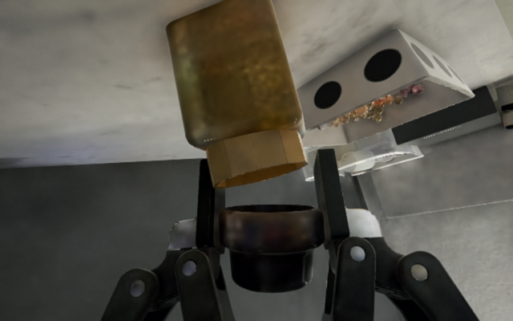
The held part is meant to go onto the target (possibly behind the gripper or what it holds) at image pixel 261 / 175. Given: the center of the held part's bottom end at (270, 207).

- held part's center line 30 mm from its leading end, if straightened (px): (287, 277)
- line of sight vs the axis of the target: 83°
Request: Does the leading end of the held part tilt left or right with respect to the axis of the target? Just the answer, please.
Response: right
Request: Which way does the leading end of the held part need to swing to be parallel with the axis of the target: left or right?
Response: left
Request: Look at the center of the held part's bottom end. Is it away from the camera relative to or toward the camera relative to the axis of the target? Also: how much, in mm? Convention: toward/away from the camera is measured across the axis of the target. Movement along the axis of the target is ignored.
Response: Can't tell exactly from this view: probably between 7.0 mm away and 21.0 mm away. I'd look again from closer, or from another side.
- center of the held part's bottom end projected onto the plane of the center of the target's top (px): (262, 179)
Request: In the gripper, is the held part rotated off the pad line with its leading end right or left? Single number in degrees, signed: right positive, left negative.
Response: +4
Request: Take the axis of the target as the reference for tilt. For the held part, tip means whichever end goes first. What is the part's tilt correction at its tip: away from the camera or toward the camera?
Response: The tip needs 5° away from the camera.
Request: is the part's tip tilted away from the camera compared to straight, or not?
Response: no
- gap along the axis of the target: 12.8 mm
